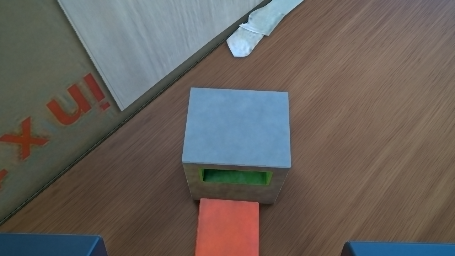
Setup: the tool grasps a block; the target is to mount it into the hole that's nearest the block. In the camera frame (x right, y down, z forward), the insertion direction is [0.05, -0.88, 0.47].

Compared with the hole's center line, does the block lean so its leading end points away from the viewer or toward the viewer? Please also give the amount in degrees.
1 deg away

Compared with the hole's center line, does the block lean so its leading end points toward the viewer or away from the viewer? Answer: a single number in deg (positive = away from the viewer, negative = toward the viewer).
1

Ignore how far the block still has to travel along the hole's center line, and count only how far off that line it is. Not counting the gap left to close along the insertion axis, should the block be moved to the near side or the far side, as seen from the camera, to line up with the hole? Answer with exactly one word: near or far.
near

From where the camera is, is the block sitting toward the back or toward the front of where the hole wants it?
back

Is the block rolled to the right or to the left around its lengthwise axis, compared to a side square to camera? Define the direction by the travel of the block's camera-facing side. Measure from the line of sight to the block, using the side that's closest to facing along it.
right

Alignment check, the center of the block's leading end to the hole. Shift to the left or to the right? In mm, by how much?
2.6 mm right

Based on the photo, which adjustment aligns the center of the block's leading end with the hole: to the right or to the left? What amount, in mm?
2.6 mm right

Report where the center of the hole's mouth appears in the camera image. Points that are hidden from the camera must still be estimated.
(235, 177)

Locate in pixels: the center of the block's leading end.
(228, 204)

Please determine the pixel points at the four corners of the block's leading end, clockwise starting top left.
(200, 197), (259, 202), (255, 209), (200, 205)

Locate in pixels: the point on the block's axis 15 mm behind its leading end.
(227, 235)

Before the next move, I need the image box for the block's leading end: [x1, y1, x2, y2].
[200, 197, 259, 209]

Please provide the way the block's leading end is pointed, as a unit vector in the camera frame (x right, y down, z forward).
[0.05, -0.87, 0.49]

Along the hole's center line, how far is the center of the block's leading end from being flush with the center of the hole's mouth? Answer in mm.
13.1 mm

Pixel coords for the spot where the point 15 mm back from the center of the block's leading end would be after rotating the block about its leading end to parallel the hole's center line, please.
(227, 235)

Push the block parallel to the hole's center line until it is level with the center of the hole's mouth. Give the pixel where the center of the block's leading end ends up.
(229, 178)
